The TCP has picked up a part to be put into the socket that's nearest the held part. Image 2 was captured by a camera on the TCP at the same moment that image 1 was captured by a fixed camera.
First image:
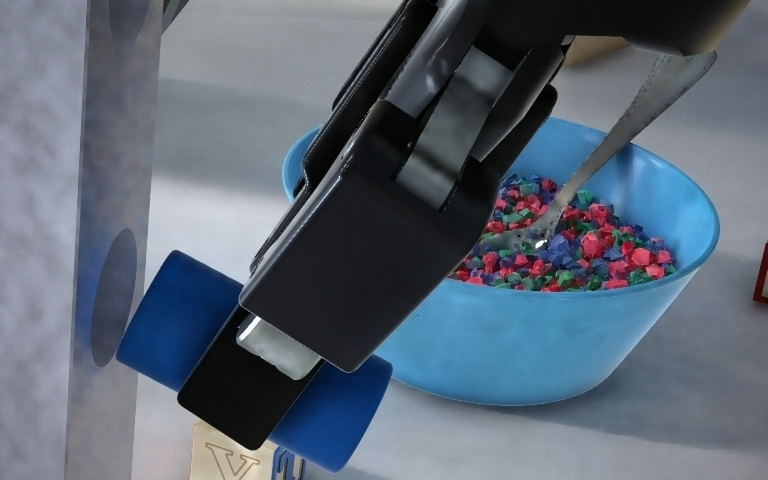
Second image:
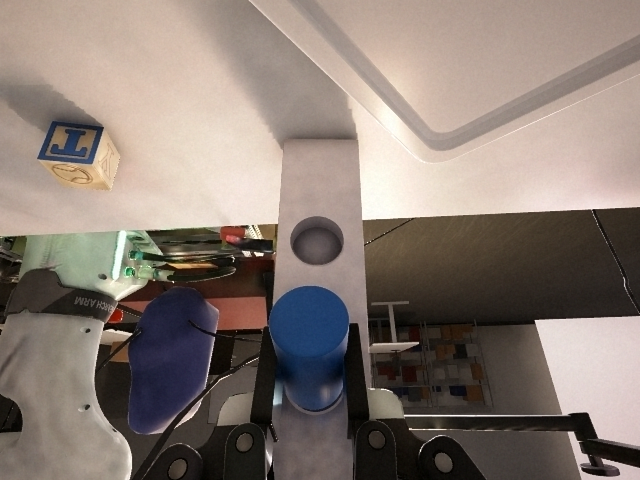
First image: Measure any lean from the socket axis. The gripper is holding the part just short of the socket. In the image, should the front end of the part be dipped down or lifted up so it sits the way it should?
down

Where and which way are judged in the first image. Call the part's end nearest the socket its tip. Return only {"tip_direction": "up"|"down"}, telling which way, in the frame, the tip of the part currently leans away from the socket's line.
{"tip_direction": "up"}

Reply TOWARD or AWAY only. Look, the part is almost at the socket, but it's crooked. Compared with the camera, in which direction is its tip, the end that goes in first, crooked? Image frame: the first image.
TOWARD

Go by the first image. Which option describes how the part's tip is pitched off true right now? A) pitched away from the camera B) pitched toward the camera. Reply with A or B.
B
